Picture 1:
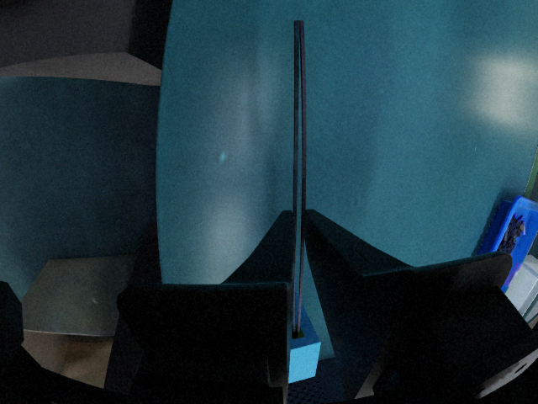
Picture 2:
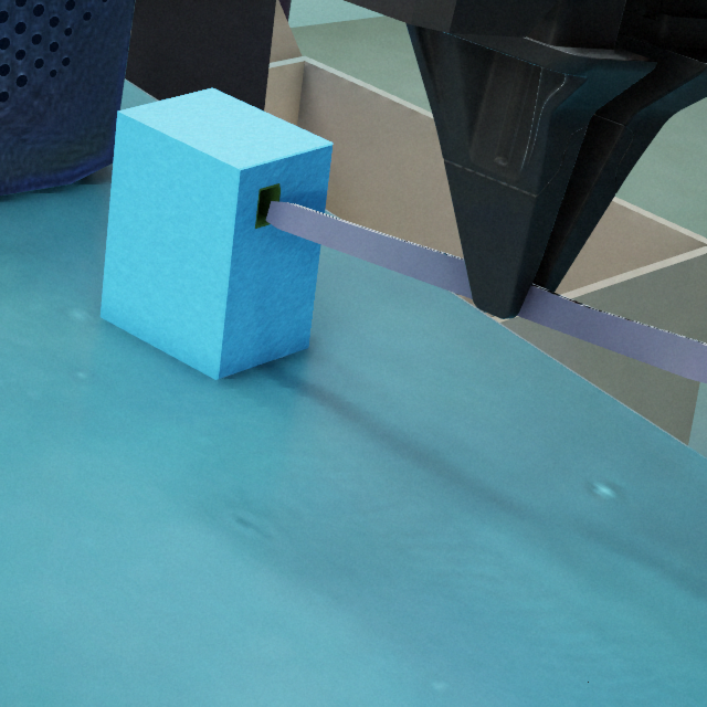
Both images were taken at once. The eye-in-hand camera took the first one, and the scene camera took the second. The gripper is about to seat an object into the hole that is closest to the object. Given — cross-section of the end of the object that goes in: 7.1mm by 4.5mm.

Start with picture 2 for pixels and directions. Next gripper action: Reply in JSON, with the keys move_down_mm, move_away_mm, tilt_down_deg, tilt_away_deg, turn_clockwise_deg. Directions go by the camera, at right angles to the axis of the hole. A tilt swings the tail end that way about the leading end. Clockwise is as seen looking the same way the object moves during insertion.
{"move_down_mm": -0.8, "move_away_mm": 0.2, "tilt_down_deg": 5, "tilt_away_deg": 1, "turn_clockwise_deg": -19}
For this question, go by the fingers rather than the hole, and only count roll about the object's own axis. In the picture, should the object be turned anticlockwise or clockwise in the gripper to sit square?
anticlockwise
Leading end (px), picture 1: (296, 328)
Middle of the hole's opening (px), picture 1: (295, 331)
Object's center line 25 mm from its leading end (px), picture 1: (297, 303)
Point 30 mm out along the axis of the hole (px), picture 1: (296, 297)
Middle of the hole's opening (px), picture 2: (268, 205)
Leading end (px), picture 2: (273, 211)
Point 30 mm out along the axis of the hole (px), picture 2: (354, 247)
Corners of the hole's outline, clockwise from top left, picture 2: (260, 191), (280, 185), (276, 220), (256, 226)
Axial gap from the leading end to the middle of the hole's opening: 2.5 mm
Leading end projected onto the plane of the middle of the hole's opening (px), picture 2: (266, 208)
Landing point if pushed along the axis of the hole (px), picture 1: (296, 330)
